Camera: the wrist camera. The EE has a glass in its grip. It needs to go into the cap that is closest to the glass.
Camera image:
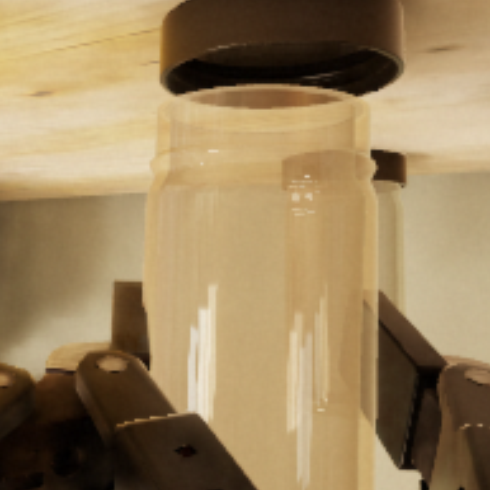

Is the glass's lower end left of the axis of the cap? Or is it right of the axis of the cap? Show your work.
Leading end at [260, 113], cap at [277, 80]
Gap along the axis ≈ 5.9 mm
Pushed straight in, it lands at [260, 86]
Its miss has a component of 16.7 px left
Scale that way ≈ 4.82 px/mm
Offset = 16.7 / 4.82 = 3.5 mm
So: Left

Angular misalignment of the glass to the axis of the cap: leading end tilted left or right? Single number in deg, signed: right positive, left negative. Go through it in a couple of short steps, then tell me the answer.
Leading end at [260, 113]
50 mm back along its center line: [254, 346]
If it were straight, that would be at [260, 346]
The difference has a component of 6.0 px left
At about 4.89 px/mm, that's 6.0 / 4.89 = 1.2 mm
Its tail end leans asin(1.2 / 50) = 1° that way, so its leading end points right
So: 1

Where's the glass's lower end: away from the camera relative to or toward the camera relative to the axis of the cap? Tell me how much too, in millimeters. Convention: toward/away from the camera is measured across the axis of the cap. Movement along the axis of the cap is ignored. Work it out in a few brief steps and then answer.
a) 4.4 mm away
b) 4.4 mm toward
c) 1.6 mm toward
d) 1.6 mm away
Leading end at [260, 113], cap at [277, 80]
Gap along the axis ≈ 5.9 mm
Pushed straight in, it lands at [260, 86]
Its miss has a component of 5.7 px away from the camera
Scale that way ≈ 1.3 px/mm
Offset = 5.7 / 1.3 = 4.4 mm
So: a
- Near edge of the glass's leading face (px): [258, 84]
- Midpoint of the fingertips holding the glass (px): [239, 320]
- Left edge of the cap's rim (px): [165, 85]
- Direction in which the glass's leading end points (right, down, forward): [0.05, -0.99, 0.09]
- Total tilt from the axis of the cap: 1 degree
